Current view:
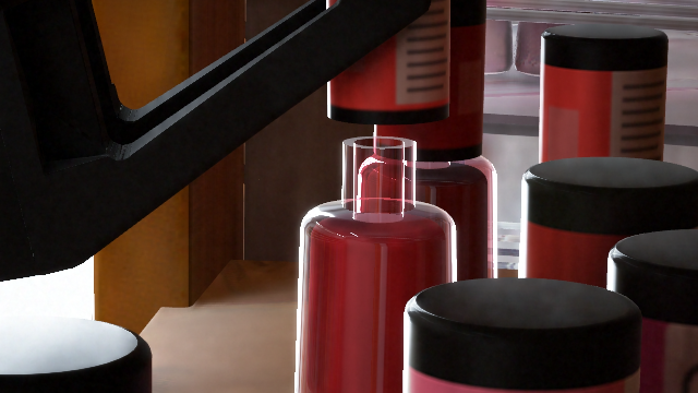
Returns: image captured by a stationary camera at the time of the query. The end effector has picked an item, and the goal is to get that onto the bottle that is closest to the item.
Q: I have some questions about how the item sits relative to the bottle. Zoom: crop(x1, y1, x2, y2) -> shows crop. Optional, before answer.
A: crop(290, 0, 470, 180)
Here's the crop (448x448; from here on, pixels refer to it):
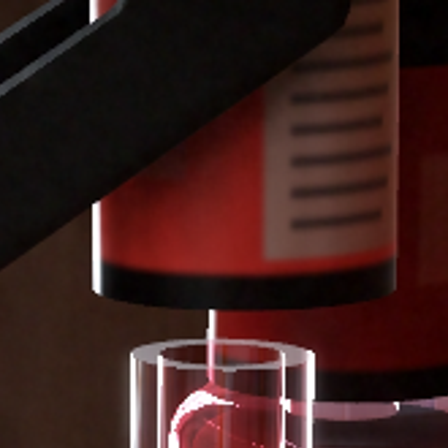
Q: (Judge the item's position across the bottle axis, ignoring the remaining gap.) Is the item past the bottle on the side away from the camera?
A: Yes
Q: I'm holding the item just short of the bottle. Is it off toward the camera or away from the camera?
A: It's off away from the camera.
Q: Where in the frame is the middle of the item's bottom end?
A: [245, 287]
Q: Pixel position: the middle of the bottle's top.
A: [222, 354]
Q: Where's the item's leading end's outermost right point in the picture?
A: [396, 286]
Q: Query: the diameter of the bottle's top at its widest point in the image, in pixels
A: 185 px
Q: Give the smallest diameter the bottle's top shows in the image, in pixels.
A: 32 px
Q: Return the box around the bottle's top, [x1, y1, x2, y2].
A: [130, 338, 314, 370]
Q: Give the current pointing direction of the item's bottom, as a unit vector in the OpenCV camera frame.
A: [0.01, 0.98, 0.19]
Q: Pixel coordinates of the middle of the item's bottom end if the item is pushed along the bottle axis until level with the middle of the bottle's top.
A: [244, 346]
